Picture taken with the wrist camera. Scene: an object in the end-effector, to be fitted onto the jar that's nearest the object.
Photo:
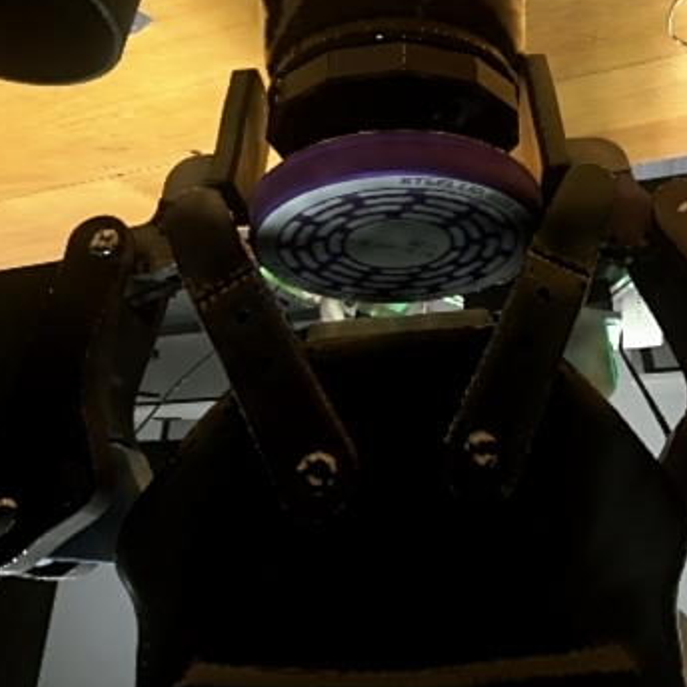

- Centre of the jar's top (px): (394, 142)
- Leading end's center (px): (396, 215)
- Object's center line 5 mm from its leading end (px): (397, 234)
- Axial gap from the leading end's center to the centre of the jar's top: 16 mm
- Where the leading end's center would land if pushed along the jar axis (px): (395, 153)
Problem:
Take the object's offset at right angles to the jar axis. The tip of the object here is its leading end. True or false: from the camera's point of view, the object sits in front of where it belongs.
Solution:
False
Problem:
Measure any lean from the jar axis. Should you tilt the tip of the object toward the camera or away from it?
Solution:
toward
